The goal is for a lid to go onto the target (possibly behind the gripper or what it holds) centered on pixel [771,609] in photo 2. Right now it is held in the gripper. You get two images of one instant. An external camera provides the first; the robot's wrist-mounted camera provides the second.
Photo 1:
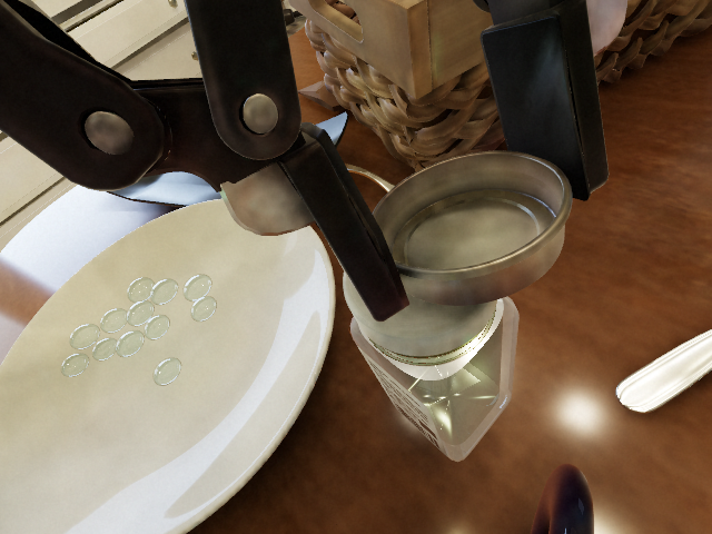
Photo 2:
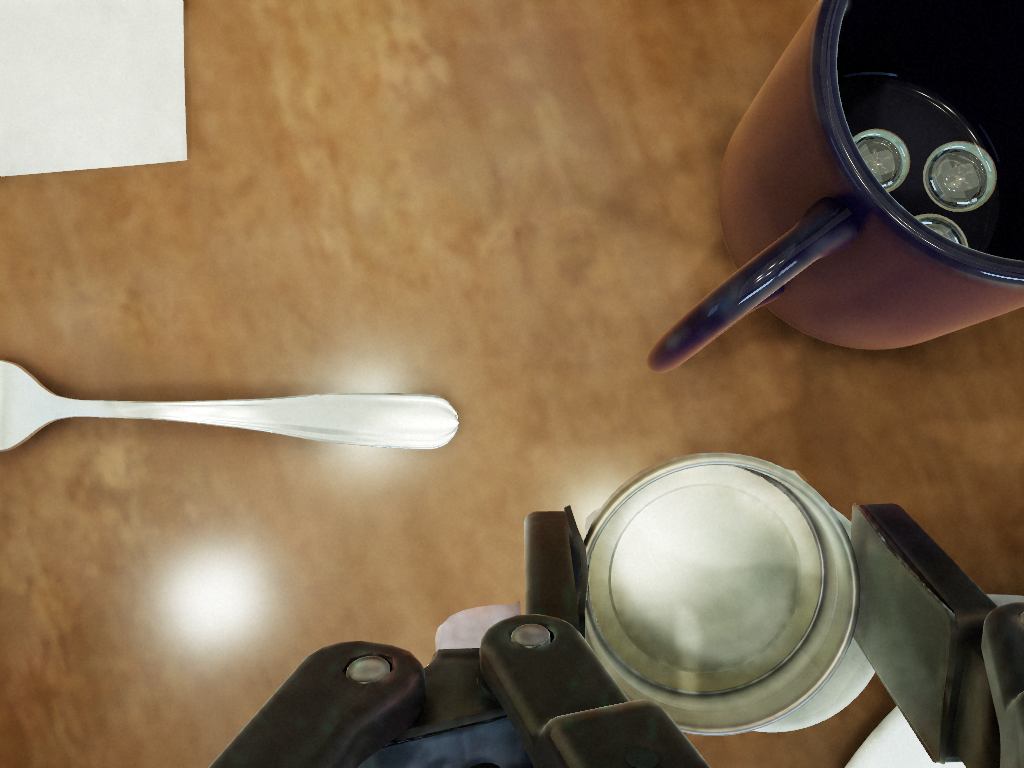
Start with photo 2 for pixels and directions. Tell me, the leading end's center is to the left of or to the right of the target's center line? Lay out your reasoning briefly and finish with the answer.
Leading end at (703, 576), target at (771, 609)
Gap along the axis ≈ 5.8 mm
Pushed straight on, it lands at (696, 573)
Its miss has a component of 73.9 px to the left
Scale that way ≈ 5.98 px/mm
Offset = 73.9 / 5.98 = 12.4 mm
Answer: Left
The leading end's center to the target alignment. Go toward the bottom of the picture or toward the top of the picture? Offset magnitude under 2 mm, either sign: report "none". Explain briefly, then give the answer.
Leading end at (703, 576), target at (771, 609)
Gap along the axis ≈ 5.8 mm
Pushed straight on, it lands at (696, 573)
Its miss has a component of 36.3 px toward the top of the picture
Scale that way ≈ 6.07 px/mm
Offset = 36.3 / 6.07 = 6.0 mm
Answer: Down
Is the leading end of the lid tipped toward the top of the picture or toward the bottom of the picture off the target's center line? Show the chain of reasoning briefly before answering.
Leading end at (703, 576)
10 mm back along its center line: (715, 594)
If it were straight, that would be at (715, 581)
The difference has a component of 13.2 px toward the bottom of the picture
At about 6.65 px/mm, that's 13.2 / 6.65 = 2.0 mm
Its rear end leans asin(2.0 / 10) = 12° that way, so its leading end points toward the top of the picture
Answer: Up
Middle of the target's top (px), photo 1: (415, 266)
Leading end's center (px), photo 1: (468, 241)
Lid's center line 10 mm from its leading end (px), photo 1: (460, 208)
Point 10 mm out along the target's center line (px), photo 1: (408, 241)
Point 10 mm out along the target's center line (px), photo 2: (787, 617)
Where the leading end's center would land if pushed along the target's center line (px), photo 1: (469, 256)
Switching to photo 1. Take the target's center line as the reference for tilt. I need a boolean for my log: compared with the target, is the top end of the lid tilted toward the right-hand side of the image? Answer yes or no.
no
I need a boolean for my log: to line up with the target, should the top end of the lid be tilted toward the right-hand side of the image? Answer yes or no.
yes
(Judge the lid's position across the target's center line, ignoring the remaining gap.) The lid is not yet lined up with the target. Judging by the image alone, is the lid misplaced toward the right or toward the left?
Toward the right
